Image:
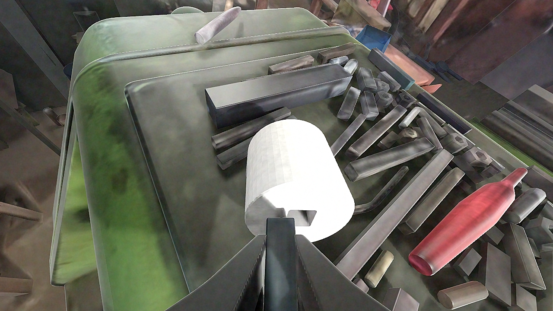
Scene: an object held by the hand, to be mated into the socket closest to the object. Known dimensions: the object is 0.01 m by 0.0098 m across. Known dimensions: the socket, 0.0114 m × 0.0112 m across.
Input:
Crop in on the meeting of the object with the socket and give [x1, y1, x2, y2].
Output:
[160, 111, 360, 311]
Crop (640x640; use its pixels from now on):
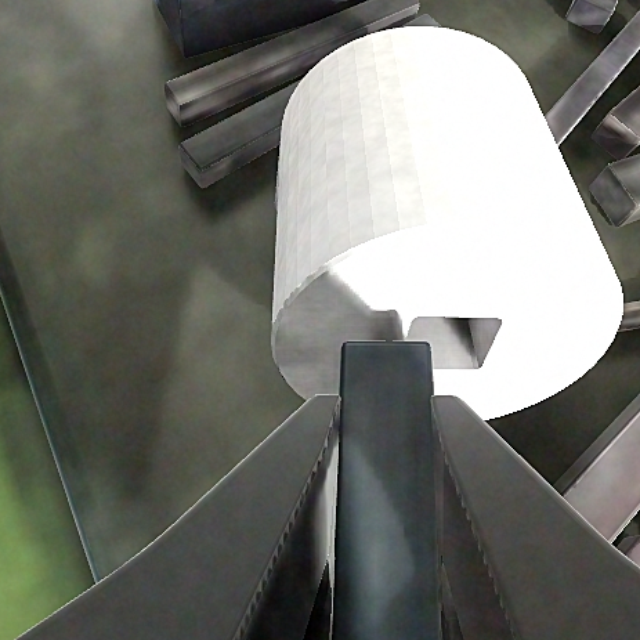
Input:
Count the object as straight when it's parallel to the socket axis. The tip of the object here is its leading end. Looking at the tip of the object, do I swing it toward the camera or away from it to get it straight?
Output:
Away
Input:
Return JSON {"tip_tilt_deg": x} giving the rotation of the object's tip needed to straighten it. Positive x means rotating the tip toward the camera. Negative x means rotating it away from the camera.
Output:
{"tip_tilt_deg": -12}
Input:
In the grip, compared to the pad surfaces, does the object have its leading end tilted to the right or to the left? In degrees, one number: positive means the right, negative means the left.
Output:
0
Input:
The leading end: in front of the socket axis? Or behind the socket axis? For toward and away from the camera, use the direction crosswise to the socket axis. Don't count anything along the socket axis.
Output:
In front
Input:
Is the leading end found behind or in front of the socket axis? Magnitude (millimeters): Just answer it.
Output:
5.9 mm in front
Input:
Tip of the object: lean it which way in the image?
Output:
Left
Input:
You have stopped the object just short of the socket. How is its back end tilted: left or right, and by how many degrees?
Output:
Left, 6°
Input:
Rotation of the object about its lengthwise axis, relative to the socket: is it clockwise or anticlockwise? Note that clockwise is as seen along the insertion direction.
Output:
Anticlockwise
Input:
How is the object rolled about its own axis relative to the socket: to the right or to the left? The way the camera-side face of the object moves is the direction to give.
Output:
Left
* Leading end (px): (386, 354)
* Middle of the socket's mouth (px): (448, 344)
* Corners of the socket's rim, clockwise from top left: (413, 315), (504, 318), (480, 370), (396, 369)
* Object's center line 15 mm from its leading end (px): (387, 504)
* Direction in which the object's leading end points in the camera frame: [0.01, -0.80, 0.60]
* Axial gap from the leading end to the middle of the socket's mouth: 3.8 mm
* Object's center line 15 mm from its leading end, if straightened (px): (401, 494)
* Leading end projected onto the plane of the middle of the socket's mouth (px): (383, 325)
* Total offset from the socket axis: 9.5 mm
